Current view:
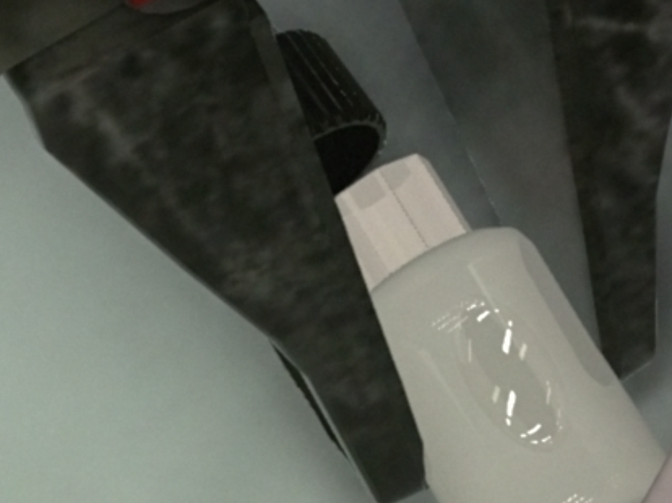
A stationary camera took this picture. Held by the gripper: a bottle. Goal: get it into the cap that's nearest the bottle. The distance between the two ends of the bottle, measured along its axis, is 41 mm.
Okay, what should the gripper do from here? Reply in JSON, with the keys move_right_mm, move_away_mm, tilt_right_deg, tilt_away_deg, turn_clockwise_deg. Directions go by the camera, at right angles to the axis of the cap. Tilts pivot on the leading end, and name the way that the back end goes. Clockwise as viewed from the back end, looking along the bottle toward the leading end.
{"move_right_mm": -3.2, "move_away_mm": 7.9, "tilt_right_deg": 3, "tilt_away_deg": -9, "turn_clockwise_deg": 0}
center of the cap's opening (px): (320, 170)
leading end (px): (373, 189)
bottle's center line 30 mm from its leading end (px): (533, 447)
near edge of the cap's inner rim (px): (303, 146)
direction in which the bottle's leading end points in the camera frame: [-0.49, -0.82, 0.28]
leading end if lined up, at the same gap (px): (365, 234)
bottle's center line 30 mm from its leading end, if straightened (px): (539, 427)
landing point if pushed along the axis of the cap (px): (328, 124)
